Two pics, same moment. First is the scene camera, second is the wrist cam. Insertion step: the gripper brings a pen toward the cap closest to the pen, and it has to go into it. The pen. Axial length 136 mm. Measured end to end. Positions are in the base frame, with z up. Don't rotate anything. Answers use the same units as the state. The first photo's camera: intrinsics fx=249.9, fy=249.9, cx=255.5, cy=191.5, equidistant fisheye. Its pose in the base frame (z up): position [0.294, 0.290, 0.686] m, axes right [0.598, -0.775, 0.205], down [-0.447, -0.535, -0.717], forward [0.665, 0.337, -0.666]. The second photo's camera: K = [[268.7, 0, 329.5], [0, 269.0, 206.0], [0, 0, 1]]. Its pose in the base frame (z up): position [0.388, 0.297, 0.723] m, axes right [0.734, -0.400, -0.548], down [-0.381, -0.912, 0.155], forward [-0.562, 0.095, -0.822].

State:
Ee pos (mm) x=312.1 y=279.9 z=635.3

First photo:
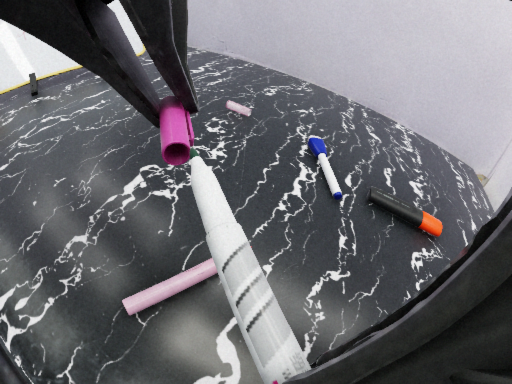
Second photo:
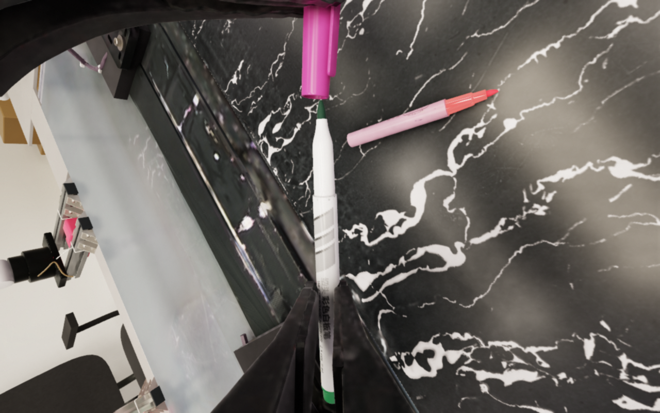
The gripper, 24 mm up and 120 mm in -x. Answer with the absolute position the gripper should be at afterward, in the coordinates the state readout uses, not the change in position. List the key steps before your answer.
Now at x=312.1 y=279.9 z=635.3
Move by x=-120.0 y=0.0 z=24.0
x: 312.1 - 120.0 = 192.1
y: 279.9 + 0.0 = 279.9
z: 635.3 + 24.0 = 659.3
Answer: x=192.1 y=279.9 z=659.3
